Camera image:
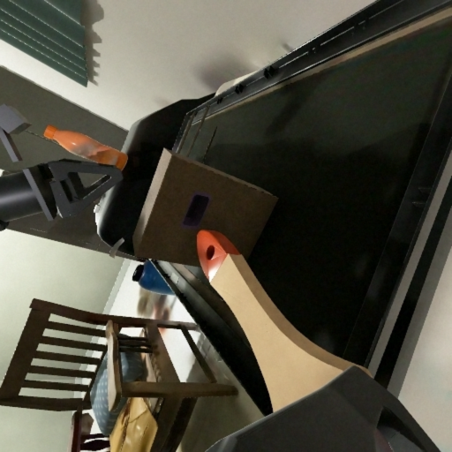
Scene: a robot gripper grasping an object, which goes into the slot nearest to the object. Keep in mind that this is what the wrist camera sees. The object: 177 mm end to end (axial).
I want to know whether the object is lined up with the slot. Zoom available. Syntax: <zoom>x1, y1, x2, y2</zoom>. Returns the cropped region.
<zoom>120, 150, 290, 320</zoom>
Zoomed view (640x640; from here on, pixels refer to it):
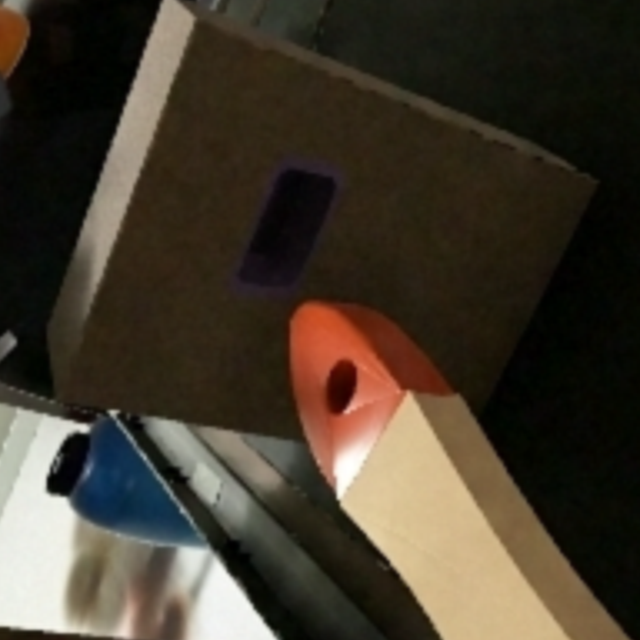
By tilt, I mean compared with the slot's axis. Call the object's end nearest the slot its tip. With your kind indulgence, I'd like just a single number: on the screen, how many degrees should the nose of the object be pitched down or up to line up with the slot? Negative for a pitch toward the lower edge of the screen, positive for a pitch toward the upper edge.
-9°
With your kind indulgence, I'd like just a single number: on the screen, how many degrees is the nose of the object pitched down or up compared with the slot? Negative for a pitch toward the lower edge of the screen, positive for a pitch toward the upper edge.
+9°
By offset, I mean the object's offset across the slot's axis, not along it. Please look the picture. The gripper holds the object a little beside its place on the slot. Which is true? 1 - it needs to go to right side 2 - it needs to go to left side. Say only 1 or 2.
1
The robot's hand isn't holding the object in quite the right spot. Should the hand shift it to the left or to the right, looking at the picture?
It should shift it to the right.
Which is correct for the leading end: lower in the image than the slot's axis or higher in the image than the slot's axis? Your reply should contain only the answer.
lower
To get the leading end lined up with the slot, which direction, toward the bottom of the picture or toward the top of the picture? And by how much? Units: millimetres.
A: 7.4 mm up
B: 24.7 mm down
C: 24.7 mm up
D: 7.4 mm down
A
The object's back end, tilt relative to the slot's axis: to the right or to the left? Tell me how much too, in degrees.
right, 3 degrees
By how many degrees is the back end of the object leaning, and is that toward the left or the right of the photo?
3°, toward the right.
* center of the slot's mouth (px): (288, 230)
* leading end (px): (312, 312)
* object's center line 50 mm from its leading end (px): (446, 525)
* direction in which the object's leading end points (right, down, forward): [-0.42, -0.54, 0.73]
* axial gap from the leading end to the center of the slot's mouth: 19.1 mm
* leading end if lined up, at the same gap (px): (320, 272)
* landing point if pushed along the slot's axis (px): (282, 268)
